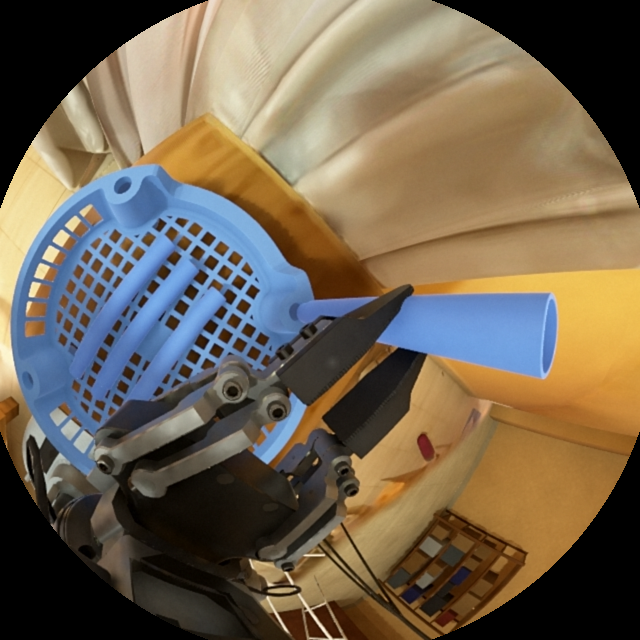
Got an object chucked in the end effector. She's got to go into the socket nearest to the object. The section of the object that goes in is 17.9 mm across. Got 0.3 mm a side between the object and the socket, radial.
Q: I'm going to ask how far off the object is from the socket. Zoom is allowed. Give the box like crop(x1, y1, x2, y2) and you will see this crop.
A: crop(270, 250, 370, 350)
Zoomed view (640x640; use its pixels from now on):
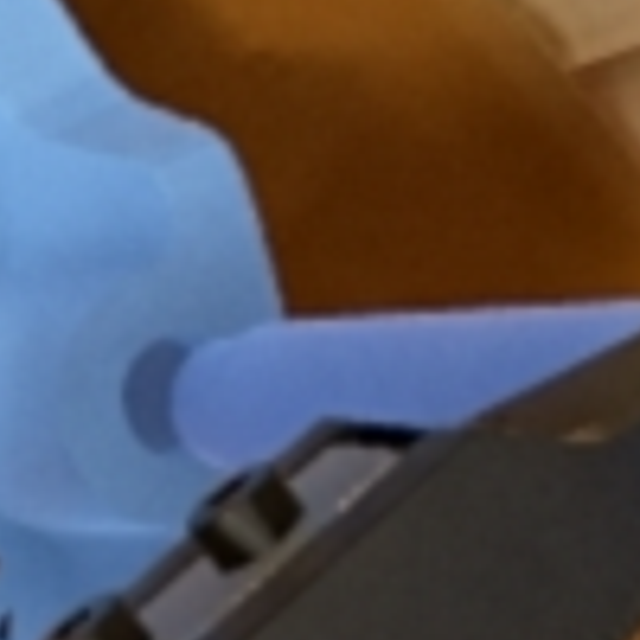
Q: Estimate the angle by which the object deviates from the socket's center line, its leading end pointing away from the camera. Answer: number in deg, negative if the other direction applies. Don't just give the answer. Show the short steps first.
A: If it were straight, the object would be seen about 24° from end-on
It's seen about 19° from end-on
Its back end leans 24 - 19 = 5° toward the camera, so its leading end points away from the camera
Answer: +5
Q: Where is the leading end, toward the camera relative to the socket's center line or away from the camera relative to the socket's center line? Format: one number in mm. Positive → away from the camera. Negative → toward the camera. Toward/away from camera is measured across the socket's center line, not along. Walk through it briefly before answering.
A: Leading end at (230, 402), socket at (182, 396)
Gap along the axis ≈ 13.4 mm
Pushed straight in, it lands at (193, 400)
Its miss has a component of 10.9 px away from the camera
Scale that way ≈ 6.29 px/mm
Offset = 10.9 / 6.29 = 1.7 mm
Answer: +1.7
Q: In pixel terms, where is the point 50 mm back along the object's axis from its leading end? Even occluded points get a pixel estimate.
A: (377, 415)
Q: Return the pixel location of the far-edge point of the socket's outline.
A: (241, 400)
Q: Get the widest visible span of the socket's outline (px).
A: 128 px
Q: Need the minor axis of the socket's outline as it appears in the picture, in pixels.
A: 117 px
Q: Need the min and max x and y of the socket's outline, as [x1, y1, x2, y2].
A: [123, 333, 240, 460]
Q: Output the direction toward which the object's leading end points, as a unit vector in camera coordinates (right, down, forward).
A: [-0.37, -0.06, 0.93]
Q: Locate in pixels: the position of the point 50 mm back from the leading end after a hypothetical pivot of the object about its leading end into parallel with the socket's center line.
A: (417, 415)
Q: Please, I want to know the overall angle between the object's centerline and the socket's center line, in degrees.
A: 6°
